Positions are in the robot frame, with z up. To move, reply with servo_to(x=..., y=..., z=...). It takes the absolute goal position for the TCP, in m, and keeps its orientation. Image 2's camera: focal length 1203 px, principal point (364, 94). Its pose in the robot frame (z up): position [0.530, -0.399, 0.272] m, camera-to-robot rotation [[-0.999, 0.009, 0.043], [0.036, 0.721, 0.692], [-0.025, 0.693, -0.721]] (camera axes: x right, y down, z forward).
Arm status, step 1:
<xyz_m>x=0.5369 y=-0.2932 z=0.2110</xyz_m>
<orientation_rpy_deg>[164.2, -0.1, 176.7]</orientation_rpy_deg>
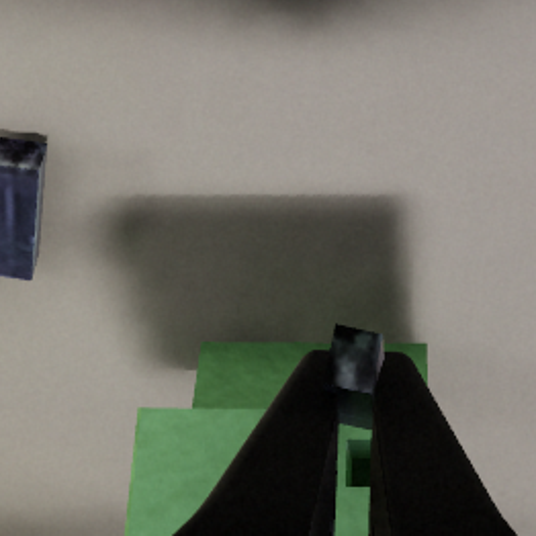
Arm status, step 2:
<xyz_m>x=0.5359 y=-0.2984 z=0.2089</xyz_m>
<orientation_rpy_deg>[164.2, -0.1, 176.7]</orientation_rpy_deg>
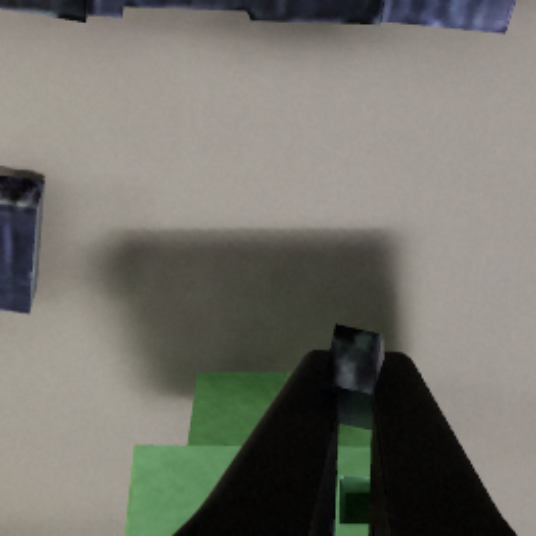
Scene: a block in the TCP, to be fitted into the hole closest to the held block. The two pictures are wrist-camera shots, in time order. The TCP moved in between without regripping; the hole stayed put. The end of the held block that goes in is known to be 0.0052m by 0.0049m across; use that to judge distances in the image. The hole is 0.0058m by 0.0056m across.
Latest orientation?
[164.2, -0.1, 176.7]
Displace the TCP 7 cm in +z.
servo_to(x=0.5359, y=-0.2984, z=0.2789)
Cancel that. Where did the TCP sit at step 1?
x=0.5369 y=-0.2932 z=0.2110
